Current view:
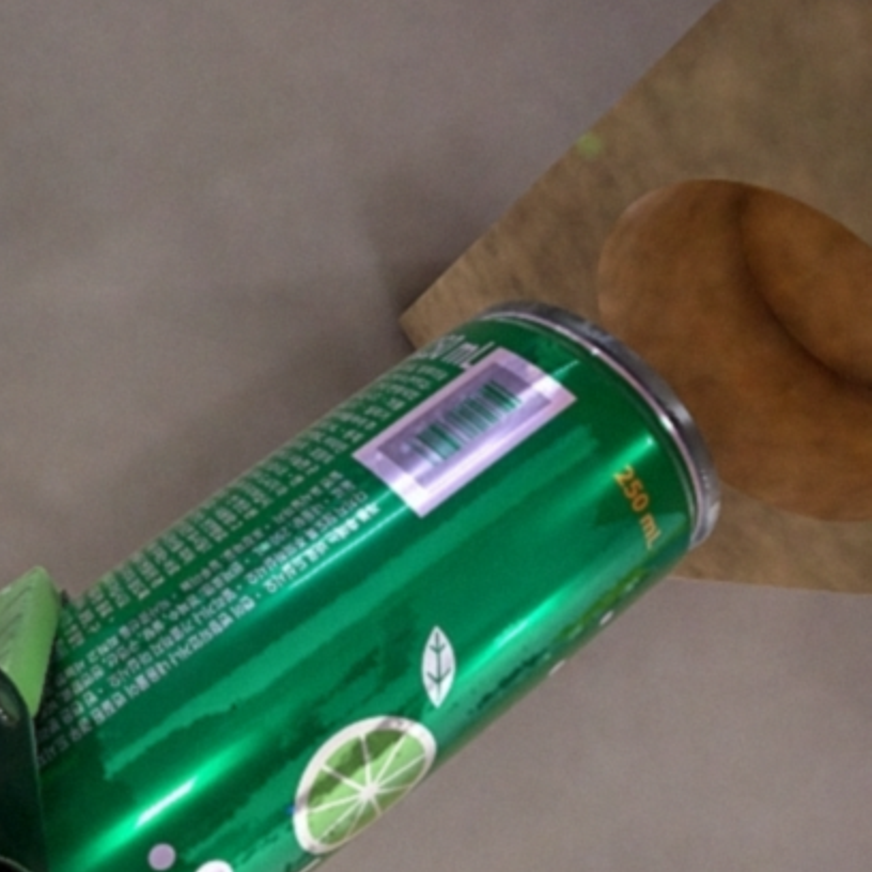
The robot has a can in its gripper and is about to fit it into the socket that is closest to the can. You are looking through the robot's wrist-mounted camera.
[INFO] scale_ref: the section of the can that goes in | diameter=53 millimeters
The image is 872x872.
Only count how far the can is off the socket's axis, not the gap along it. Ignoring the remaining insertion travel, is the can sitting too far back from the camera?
Yes.
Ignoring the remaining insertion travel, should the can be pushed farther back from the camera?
No.
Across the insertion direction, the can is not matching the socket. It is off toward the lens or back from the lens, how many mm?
Back from the lens, 18 mm.
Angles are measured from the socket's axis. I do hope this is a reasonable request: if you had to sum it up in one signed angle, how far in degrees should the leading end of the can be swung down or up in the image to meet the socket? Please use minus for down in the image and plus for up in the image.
-5°
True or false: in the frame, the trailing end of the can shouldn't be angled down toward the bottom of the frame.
True
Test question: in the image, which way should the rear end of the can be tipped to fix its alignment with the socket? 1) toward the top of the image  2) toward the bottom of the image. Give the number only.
1
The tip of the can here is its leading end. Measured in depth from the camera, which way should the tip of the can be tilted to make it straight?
Toward the camera
